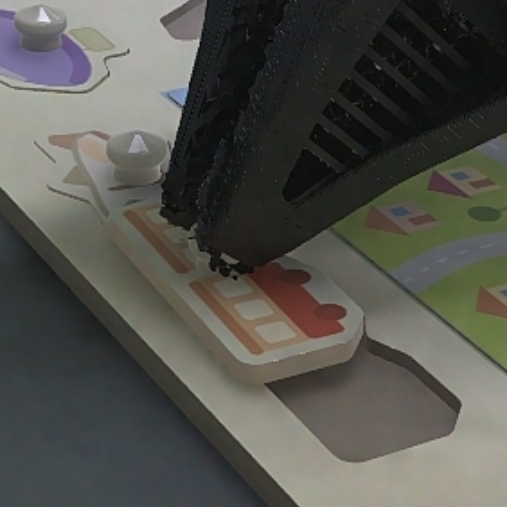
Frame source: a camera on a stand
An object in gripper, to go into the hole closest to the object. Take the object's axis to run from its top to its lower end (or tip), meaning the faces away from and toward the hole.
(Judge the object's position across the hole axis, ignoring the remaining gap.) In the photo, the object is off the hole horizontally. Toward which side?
The left side
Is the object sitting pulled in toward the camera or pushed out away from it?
Pushed out away from the camera, 19.2 mm.
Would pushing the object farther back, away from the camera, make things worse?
Yes
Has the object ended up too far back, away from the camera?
Yes
